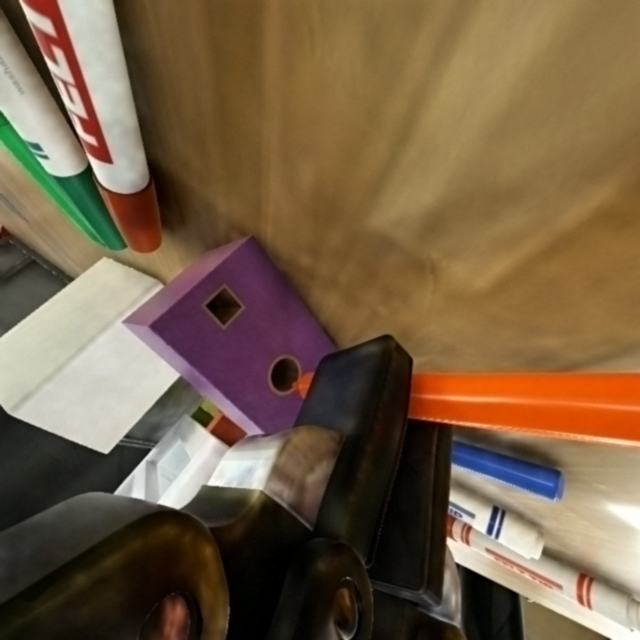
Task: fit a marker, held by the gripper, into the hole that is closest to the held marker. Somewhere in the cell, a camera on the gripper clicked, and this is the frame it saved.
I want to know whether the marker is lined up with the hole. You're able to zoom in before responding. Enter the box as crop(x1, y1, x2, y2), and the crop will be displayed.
crop(230, 330, 330, 430)
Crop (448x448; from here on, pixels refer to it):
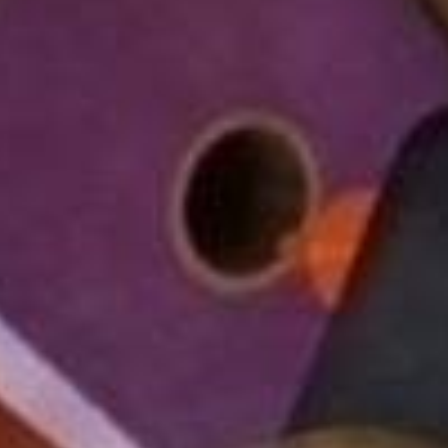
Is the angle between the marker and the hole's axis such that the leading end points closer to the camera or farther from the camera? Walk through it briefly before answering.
Leading end at (286, 247)
10 mm back along its center line: (364, 252)
If it were straight, that would be at (373, 273)
The difference has a component of 12.8 px closer to the camera
At about 10.95 px/mm, that's 12.8 / 10.95 = 1.2 mm
Its rear end leans asin(1.2 / 10) = 7° that way, so its leading end points farther from the camera
=> Farther
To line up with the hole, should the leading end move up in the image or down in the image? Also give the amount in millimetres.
2.4 mm up
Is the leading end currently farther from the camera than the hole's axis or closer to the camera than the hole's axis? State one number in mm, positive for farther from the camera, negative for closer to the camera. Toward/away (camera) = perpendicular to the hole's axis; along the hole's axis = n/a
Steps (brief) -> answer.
Leading end at (286, 247), hole at (248, 201)
Gap along the axis ≈ 2.3 mm
Pushed straight in, it lands at (268, 241)
Its miss has a component of 30.9 px farther from the camera
Scale that way ≈ 10.72 px/mm
Offset = 30.9 / 10.72 = 2.9 mm
=> 2.9
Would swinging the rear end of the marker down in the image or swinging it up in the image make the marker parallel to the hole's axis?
Down
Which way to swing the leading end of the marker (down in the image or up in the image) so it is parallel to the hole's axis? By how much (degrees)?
7° up
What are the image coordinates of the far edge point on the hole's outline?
(305, 218)
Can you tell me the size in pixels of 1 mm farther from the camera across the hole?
10.9
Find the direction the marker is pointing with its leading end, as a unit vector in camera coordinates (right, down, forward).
[-0.60, 0.13, 0.79]
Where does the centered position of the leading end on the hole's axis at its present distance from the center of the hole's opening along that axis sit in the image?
(266, 206)
